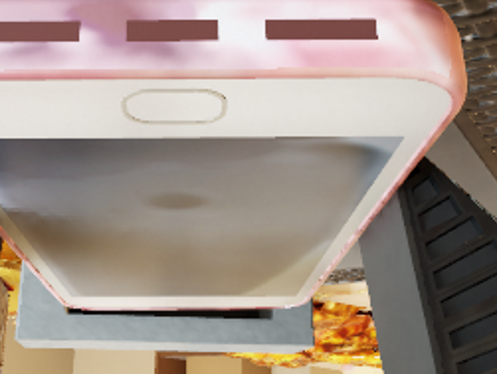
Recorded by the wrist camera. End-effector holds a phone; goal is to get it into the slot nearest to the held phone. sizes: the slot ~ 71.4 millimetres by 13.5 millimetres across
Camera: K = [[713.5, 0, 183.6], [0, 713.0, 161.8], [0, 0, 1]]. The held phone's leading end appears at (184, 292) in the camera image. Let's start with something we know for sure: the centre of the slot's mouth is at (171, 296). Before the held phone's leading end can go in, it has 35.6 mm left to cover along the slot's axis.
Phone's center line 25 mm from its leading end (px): (183, 272)
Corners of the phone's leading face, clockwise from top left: (85, 274), (283, 273), (285, 309), (83, 310)
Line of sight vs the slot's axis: 10°
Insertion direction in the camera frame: [-0.10, 0.33, 0.94]
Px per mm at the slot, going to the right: 2.9
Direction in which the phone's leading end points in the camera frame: [0.01, 0.37, 0.93]
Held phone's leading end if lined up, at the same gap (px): (181, 277)
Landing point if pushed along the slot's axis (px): (173, 308)

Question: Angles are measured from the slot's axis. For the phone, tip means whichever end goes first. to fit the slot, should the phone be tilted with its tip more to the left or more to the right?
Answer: left

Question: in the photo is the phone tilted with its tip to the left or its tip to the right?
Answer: right

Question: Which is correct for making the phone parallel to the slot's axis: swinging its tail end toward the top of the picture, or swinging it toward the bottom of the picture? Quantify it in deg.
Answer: 3° down

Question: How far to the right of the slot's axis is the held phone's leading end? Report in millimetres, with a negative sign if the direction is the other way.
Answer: 1

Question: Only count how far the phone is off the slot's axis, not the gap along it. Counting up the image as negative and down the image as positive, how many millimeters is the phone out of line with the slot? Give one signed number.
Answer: +4 mm

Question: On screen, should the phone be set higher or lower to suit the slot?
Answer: higher

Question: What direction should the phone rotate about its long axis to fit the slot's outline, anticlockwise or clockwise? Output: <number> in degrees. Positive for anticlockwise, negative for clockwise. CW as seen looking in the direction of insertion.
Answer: -1
